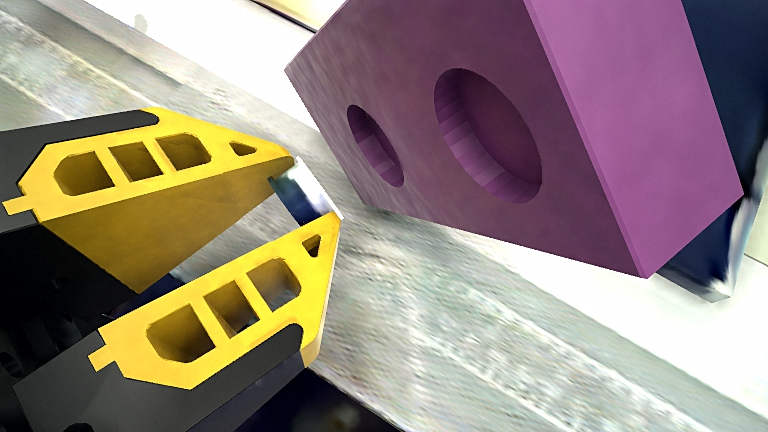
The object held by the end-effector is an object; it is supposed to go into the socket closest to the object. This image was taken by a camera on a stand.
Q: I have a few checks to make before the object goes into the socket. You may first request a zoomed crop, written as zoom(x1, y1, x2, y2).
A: zoom(250, 30, 450, 230)
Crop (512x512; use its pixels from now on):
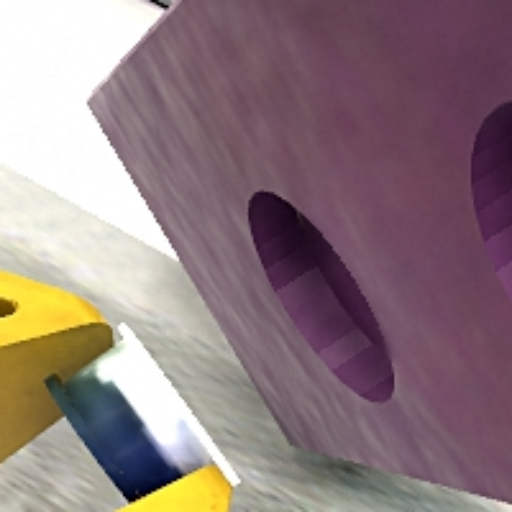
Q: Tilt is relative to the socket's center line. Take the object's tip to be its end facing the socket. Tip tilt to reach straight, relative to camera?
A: 9° away from the camera.
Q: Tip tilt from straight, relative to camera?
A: 9° toward the camera.
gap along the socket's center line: 19.0 mm
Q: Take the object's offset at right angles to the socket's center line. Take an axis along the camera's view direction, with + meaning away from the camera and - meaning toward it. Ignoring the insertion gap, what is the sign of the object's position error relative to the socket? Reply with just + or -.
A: +
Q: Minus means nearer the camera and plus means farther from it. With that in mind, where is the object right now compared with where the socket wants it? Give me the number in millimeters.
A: +3.2 mm
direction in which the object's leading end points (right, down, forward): [0.80, -0.59, 0.08]
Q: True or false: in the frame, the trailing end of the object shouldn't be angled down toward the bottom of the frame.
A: True
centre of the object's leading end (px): (182, 402)
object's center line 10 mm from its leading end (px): (109, 455)
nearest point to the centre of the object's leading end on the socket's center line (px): (180, 389)
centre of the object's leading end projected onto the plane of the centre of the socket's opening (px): (318, 314)
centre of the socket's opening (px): (319, 300)
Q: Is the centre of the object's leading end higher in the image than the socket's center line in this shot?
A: no
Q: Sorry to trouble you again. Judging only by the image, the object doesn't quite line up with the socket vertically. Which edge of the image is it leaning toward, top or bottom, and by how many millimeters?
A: Bottom, 1.4 mm
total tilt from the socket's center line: 9 degrees
